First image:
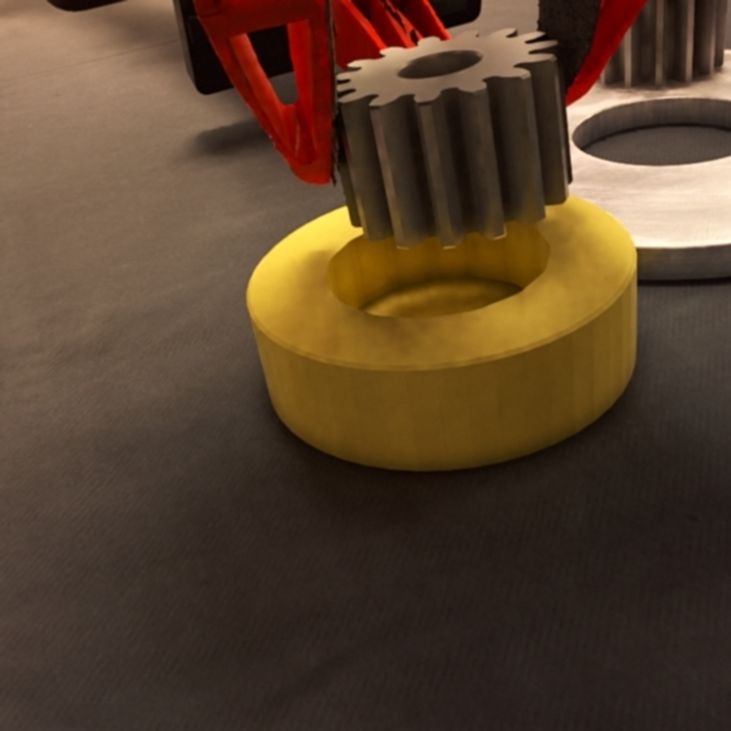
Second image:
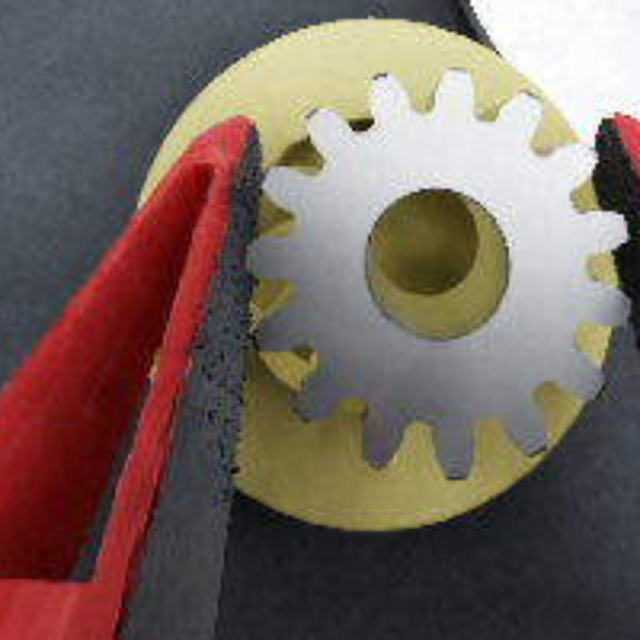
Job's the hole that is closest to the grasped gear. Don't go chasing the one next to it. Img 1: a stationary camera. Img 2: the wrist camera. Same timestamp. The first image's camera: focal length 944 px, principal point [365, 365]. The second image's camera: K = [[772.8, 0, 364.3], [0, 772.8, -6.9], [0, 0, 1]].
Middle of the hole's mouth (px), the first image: [435, 259]
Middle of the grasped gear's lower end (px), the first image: [459, 199]
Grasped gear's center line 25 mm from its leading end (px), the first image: [439, 68]
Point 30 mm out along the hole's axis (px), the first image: [417, 106]
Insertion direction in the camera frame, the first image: [0.15, 0.83, 0.54]
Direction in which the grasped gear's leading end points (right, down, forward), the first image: [0.20, 0.83, 0.52]
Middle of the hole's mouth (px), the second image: [374, 260]
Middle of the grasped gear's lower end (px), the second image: [424, 238]
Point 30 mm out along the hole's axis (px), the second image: [383, 303]
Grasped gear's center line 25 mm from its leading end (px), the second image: [436, 262]
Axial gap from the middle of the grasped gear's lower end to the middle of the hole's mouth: 9.2 mm
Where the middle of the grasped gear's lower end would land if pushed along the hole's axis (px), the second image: [418, 230]
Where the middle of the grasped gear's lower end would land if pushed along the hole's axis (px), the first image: [464, 243]
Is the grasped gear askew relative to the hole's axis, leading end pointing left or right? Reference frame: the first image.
Right
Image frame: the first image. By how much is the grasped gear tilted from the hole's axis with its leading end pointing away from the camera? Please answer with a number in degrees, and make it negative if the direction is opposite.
-1.2
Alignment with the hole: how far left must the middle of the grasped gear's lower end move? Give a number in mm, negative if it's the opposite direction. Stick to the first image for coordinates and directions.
5.7
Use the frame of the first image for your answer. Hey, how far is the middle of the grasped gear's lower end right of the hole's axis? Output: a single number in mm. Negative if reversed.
5.7
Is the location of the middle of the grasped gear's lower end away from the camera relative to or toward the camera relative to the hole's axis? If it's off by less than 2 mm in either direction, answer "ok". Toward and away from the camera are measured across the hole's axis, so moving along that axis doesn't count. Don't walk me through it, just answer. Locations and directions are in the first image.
Away
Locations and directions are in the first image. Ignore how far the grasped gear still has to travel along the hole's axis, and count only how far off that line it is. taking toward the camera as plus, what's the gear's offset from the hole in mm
-5.6 mm
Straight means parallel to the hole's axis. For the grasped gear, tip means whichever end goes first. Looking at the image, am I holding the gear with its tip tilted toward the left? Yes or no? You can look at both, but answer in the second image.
No
